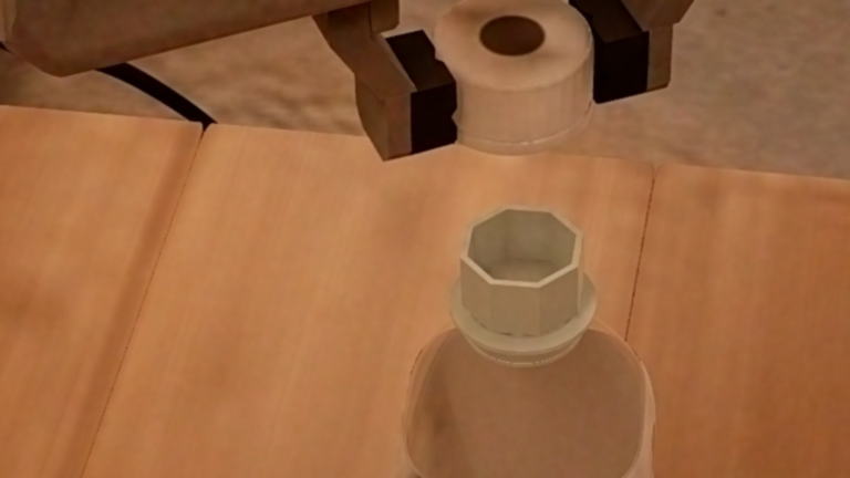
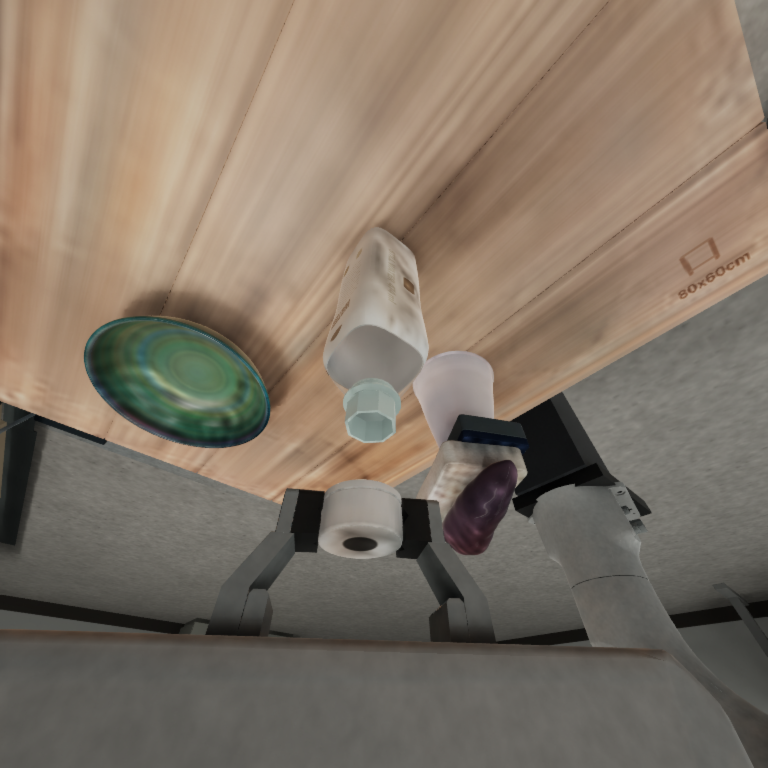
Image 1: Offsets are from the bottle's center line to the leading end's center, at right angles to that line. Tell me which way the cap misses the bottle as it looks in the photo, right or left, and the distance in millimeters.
Left, 1 millimeter

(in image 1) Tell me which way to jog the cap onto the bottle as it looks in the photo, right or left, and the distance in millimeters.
Right, 1 millimeter

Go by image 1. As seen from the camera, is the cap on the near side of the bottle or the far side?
near

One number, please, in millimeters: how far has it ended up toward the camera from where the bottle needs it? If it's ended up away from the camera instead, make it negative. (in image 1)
+1 mm
